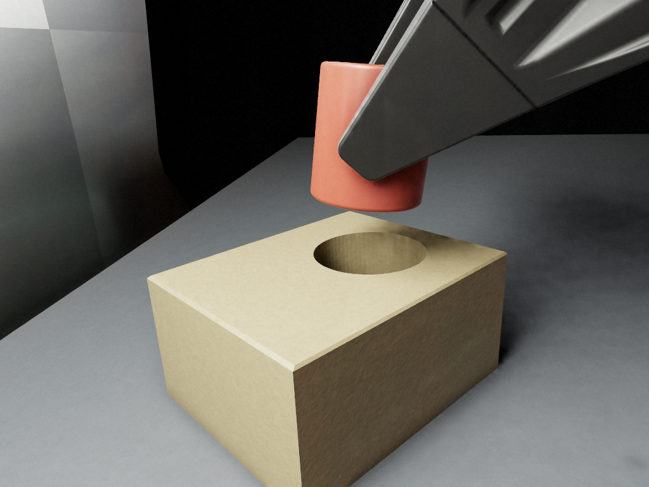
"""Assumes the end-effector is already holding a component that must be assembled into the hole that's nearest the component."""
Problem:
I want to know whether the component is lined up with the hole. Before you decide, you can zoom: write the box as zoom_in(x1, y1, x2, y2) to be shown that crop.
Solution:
zoom_in(210, 0, 540, 330)
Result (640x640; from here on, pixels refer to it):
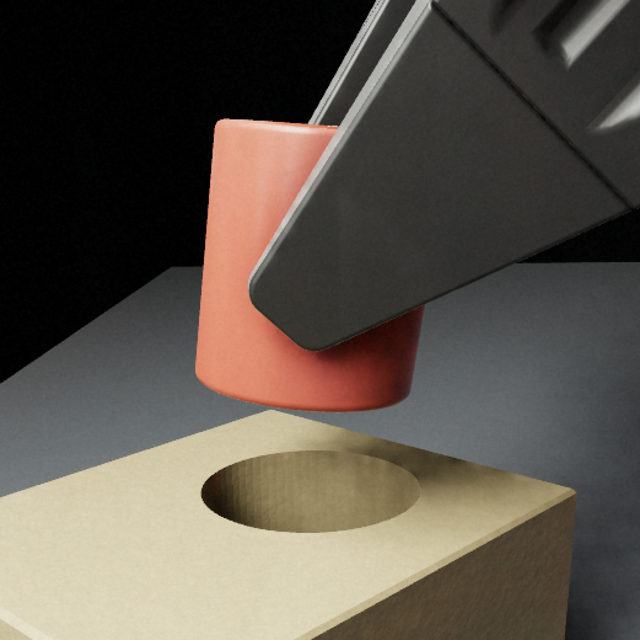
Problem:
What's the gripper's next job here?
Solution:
Tilt the component's top 6.6° left and 2.3° closer to the camera, pivoting on its leading end. Shift the component 1 mm right and 3 mm farther from the camera. Then slide it straight in.
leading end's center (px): [302, 385]
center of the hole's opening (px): [309, 487]
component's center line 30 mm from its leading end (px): [326, 146]
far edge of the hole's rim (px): [309, 450]
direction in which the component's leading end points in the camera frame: [-0.07, 0.94, 0.32]
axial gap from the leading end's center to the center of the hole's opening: 16 mm
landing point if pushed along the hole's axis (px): [304, 495]
